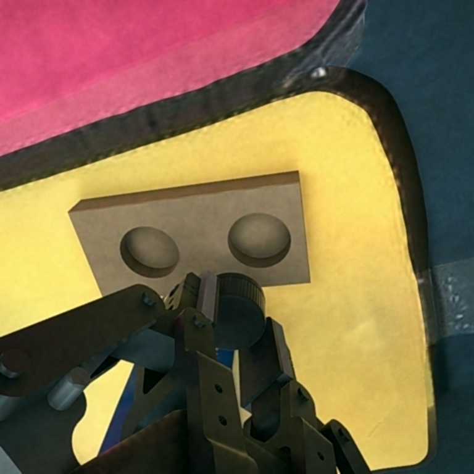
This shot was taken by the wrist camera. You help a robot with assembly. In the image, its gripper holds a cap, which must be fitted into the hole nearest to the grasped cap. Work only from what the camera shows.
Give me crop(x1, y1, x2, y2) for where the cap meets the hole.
crop(150, 180, 340, 370)
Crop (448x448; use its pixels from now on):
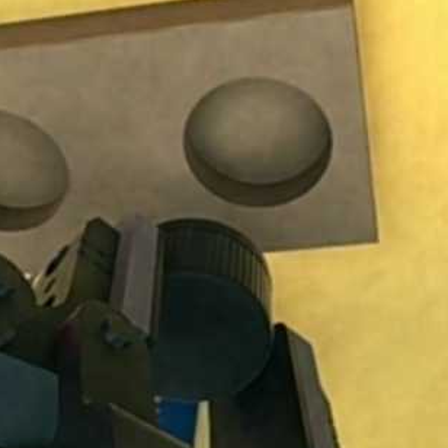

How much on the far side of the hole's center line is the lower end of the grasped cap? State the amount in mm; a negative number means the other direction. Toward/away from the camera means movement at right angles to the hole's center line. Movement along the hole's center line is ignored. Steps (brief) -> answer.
Leading end at (194, 284), hole at (257, 144)
Gap along the axis ≈ 32.6 mm
Pushed straight in, it lands at (208, 193)
Its miss has a component of 54.4 px farther from the camera
Scale that way ≈ 3.91 px/mm
Offset = 54.4 / 3.91 = 13.9 mm
=> 13.9

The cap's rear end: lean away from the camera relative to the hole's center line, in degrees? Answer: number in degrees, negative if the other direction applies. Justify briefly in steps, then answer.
Leading end at (194, 284)
10 mm back along its center line: (190, 315)
If it were straight, that would be at (188, 317)
The difference has a component of 2.1 px closer to the camera
At about 4.25 px/mm, that's 2.1 / 4.25 = 0.5 mm
Its rear end leans asin(0.5 / 10) = 3° that way, so its leading end points farther from the camera
=> -3

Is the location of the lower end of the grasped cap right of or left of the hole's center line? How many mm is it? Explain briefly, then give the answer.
Leading end at (194, 284), hole at (257, 144)
Gap along the axis ≈ 32.6 mm
Pushed straight in, it lands at (208, 193)
Its miss has a component of 41.8 px left
Scale that way ≈ 4.55 px/mm
Offset = 41.8 / 4.55 = 9.2 mm
=> Left, 9.2 mm

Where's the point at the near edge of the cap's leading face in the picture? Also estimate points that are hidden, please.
(201, 217)

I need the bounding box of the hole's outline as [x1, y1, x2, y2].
[183, 76, 332, 207]

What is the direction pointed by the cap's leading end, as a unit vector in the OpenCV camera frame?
[0.05, -0.44, 0.90]

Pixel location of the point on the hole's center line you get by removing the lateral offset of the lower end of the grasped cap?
(249, 231)
